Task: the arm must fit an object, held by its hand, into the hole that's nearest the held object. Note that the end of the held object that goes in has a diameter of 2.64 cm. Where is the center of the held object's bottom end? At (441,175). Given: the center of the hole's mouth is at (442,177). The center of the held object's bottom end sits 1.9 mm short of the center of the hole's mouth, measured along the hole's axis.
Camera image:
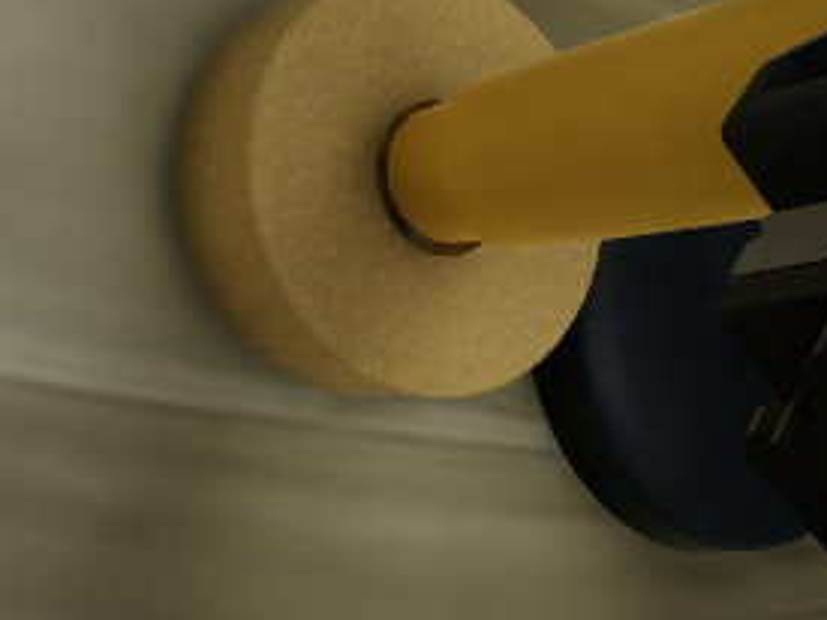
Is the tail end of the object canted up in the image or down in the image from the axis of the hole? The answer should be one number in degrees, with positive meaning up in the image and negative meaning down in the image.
1
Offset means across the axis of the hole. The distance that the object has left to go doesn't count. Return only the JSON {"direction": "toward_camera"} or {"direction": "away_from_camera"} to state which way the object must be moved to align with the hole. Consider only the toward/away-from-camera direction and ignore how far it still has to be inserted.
{"direction": "away_from_camera"}
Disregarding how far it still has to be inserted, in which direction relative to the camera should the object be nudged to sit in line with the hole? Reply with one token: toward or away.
away
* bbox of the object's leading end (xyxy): [385, 108, 493, 242]
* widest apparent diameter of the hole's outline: 159 px
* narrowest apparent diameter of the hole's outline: 125 px
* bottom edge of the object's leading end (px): (455,241)
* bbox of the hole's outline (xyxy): [376, 99, 504, 257]
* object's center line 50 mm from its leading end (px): (634,134)
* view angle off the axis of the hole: 38 degrees
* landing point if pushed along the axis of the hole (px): (434,176)
